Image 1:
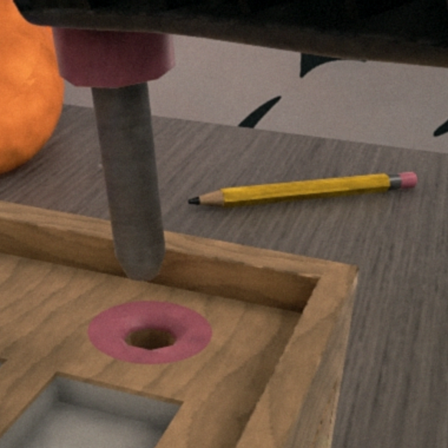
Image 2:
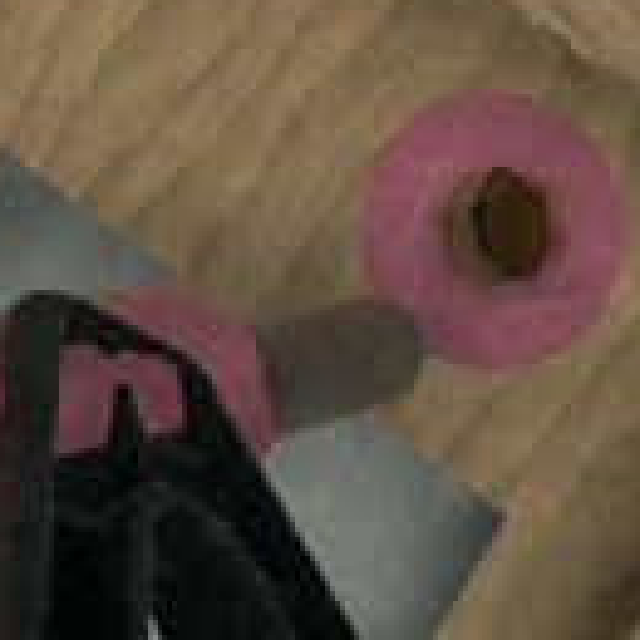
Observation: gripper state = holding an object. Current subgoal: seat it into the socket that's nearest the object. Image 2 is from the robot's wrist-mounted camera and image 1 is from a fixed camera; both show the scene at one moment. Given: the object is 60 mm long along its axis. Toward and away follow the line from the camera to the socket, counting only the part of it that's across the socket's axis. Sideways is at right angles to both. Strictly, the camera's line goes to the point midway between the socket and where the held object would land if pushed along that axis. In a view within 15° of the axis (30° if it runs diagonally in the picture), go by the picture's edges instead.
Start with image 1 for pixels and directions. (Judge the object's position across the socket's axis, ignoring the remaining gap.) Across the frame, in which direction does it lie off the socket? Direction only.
left

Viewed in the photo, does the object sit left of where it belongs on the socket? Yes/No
Yes

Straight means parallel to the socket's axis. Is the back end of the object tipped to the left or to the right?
left

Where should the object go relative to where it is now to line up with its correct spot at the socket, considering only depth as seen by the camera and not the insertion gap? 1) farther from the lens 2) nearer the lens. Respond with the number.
1

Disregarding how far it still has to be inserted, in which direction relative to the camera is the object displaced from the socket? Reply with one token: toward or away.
toward
